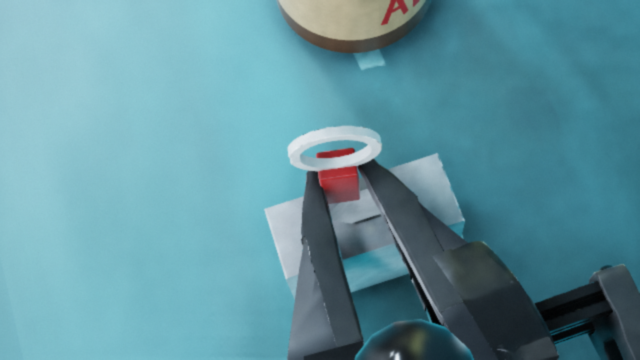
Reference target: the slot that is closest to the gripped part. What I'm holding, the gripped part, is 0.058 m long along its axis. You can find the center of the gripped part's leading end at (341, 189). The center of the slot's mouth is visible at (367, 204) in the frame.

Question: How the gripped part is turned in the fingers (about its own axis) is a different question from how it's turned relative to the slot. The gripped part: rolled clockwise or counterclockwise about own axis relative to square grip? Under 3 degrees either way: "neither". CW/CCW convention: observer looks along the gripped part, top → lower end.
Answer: clockwise
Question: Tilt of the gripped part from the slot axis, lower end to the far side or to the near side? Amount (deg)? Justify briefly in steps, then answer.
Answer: If it were straight, the gripped part would be seen about 20° from end-on
It's seen about 19° from end-on
Its top leans 20 - 19 = 1° to the near side, so its lower end points to the far side
Answer: far side, 1 degree
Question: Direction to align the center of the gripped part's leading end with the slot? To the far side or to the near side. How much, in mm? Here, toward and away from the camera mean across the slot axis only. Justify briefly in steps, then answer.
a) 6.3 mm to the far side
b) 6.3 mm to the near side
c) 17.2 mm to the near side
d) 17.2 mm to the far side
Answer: Lower end at (341, 189), slot at (367, 204)
Gap along the axis ≈ 2.8 mm
Pushed straight in, it lands at (341, 191)
Its miss has a component of 15.6 px to the far side
Scale that way ≈ 2.47 px/mm
Offset = 15.6 / 2.47 = 6.3 mm
Answer: b
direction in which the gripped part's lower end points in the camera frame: [0.07, 0.33, 0.94]
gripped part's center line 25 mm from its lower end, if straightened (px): (337, 165)
